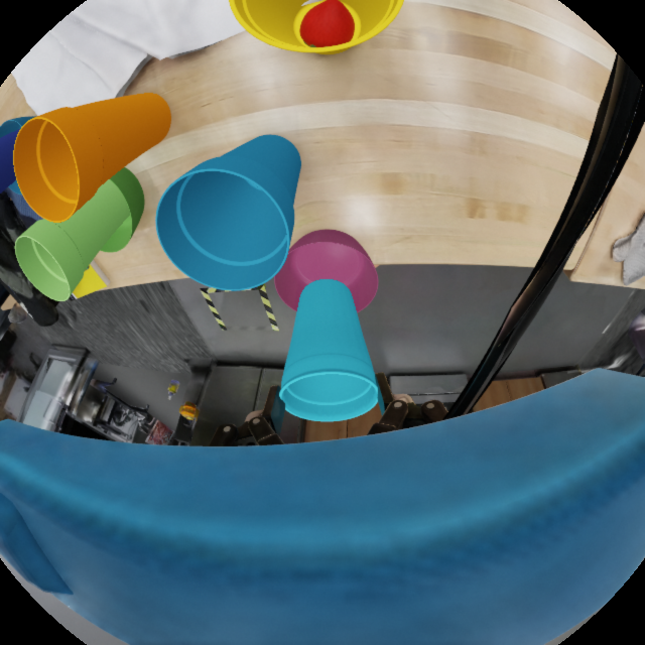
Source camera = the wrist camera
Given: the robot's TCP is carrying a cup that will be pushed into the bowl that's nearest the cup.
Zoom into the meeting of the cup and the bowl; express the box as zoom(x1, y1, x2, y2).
zoom(150, 240, 440, 530)
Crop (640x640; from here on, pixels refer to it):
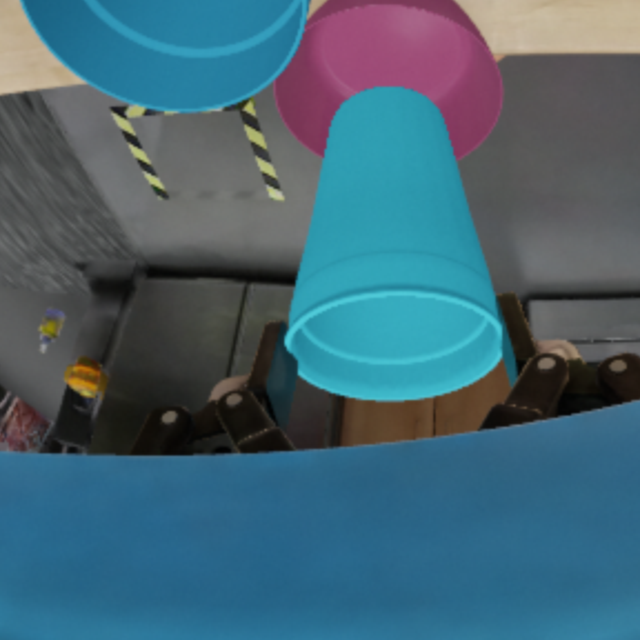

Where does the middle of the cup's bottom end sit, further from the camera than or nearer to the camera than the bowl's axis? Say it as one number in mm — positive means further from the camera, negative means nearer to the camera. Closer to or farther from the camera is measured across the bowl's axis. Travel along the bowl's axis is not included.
-11

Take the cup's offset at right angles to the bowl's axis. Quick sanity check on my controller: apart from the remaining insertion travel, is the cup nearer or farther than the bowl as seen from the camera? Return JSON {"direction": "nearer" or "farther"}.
{"direction": "nearer"}

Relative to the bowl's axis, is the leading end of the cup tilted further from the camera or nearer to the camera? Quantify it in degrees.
further, 5°

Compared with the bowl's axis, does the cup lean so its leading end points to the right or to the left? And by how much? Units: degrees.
left, 4°

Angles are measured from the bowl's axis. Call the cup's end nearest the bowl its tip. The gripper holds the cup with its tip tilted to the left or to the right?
The tip is tilted to the left.
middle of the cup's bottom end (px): (388, 129)
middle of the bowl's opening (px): (387, 100)
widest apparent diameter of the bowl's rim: 224 px
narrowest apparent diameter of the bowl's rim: 168 px
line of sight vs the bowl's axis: 42°
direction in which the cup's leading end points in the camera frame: [-0.01, -0.70, 0.71]
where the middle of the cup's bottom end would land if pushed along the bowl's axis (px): (391, 83)
